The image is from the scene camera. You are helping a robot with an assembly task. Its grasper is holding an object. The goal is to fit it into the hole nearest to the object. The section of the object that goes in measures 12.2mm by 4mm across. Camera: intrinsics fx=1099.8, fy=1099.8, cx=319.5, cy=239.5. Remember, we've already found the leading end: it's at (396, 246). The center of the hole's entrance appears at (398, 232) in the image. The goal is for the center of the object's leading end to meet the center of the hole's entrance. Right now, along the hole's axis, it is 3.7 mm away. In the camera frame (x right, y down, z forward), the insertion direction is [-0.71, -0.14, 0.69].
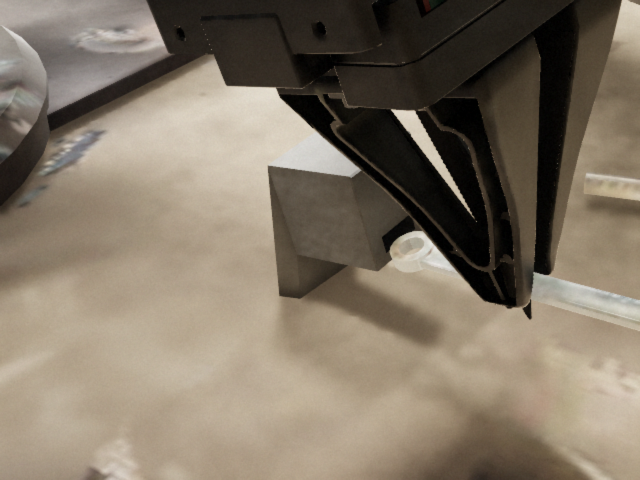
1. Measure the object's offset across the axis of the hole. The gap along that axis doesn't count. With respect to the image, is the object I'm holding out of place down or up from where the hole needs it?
down
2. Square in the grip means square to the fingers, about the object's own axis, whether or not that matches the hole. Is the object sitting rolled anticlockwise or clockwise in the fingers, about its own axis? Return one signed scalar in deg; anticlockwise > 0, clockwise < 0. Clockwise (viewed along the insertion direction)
8
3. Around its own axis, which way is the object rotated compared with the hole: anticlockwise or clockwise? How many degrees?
Anticlockwise, 9°
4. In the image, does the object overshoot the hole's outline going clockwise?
No.
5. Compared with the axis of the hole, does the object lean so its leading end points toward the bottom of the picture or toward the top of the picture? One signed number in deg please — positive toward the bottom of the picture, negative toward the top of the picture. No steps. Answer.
-4
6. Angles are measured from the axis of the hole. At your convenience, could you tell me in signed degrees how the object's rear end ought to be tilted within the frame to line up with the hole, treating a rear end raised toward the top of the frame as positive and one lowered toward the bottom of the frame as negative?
+4°
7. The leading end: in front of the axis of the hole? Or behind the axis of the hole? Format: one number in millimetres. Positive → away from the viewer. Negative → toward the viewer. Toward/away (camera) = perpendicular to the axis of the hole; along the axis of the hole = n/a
-4.4
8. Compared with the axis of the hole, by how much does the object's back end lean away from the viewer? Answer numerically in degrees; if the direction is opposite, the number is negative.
1
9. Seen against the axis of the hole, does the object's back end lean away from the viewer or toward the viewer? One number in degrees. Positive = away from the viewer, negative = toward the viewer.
1
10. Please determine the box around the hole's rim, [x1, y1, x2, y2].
[381, 213, 415, 253]
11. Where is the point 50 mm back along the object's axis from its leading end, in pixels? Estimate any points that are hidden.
(551, 289)
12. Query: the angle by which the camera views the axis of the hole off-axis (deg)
50°
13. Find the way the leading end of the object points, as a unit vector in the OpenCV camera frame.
[-0.71, -0.20, 0.68]
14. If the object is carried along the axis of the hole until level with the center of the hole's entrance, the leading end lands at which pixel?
(386, 244)
